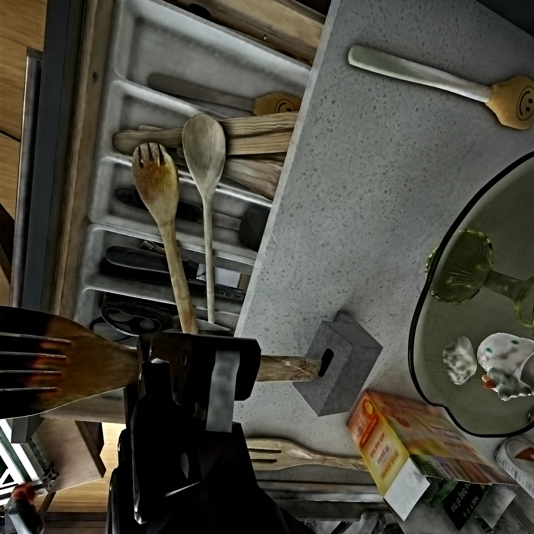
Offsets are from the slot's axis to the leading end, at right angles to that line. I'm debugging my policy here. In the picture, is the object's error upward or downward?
Downward

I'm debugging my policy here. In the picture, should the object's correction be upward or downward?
Upward

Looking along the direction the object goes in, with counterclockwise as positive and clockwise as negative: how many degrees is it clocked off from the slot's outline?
7.1°

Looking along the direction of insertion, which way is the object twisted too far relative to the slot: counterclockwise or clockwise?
counterclockwise

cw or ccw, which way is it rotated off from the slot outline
ccw

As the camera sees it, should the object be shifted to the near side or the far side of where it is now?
the near side

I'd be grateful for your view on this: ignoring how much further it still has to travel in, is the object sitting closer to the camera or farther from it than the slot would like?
farther

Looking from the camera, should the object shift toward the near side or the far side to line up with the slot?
Near side
